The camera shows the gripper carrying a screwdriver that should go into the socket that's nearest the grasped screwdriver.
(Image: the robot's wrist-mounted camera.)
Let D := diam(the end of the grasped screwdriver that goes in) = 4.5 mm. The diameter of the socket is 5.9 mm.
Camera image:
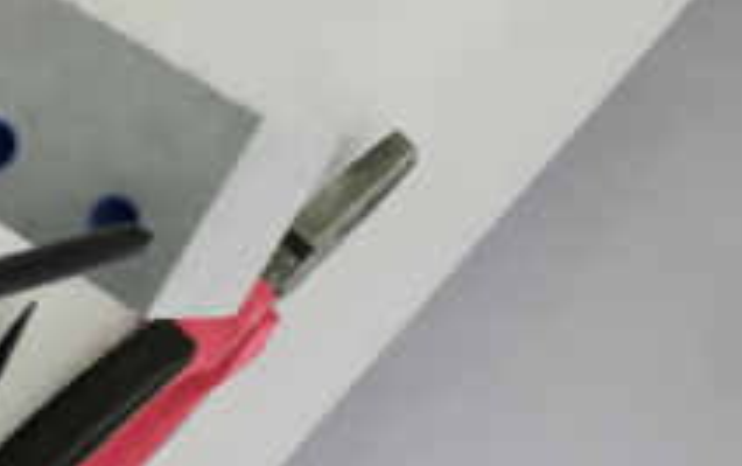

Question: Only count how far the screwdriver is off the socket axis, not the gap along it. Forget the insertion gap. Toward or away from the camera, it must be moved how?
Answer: Away from the camera

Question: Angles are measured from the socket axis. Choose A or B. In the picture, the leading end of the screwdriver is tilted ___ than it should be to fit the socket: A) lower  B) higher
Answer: B

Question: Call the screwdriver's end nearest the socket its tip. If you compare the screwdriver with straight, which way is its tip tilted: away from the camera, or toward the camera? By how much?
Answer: Toward the camera, 6 degrees

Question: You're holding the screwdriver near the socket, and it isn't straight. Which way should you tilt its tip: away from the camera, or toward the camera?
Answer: away

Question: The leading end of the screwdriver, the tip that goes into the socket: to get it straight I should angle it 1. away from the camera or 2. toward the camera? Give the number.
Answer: 1

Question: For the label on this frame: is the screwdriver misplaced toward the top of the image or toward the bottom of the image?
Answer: Bottom

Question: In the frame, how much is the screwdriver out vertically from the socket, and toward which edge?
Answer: 1 mm, toward the bottom edge

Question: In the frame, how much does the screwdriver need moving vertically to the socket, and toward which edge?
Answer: 1 mm, toward the top edge
